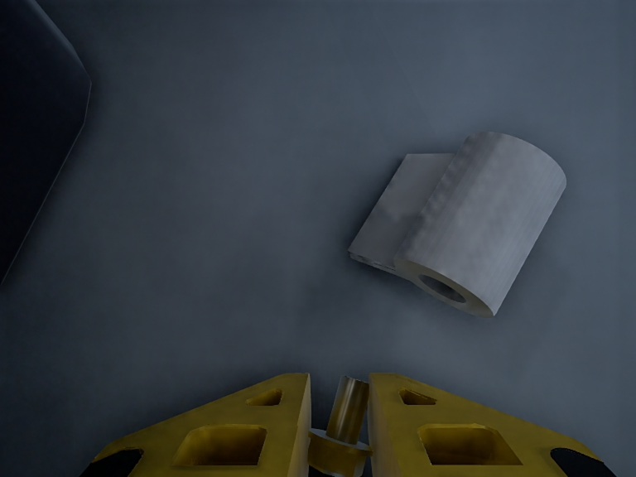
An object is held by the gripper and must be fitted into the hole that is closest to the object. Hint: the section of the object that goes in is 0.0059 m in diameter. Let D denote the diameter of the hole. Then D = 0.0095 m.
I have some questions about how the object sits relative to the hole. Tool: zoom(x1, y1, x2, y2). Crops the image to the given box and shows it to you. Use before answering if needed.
zoom(210, 137, 550, 477)
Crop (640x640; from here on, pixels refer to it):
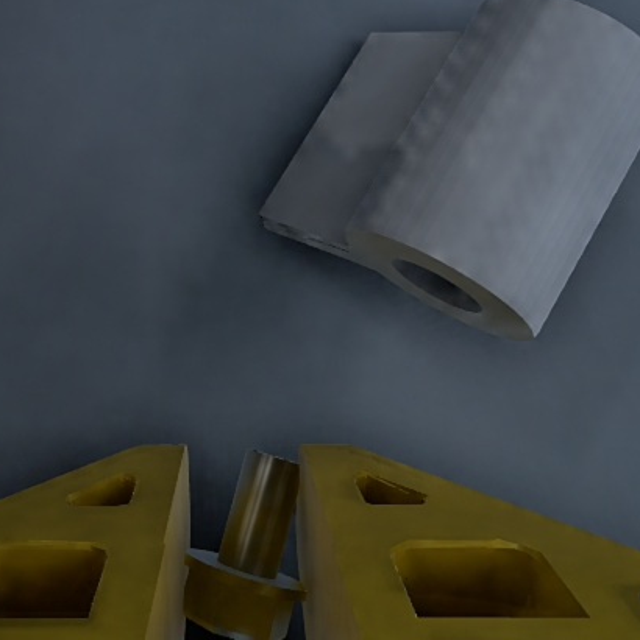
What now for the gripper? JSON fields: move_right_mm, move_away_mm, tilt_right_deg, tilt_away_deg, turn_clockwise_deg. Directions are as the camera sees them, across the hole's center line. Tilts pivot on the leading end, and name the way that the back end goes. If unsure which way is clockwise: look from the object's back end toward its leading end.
{"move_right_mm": 4.9, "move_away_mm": -7.5, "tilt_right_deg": -16, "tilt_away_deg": 0, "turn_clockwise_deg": 0}
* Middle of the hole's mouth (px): [435, 286]
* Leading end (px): [275, 456]
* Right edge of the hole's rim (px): [481, 312]
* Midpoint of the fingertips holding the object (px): [243, 486]
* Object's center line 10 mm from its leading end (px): [249, 558]
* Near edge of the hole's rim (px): [442, 277]
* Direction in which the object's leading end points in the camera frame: [0.28, -0.93, 0.22]
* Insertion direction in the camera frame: [0.53, -0.83, 0.17]
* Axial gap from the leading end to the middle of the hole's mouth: 21.7 mm
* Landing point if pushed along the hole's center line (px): [383, 273]
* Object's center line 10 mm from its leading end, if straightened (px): [223, 546]
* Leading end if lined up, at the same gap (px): [319, 486]
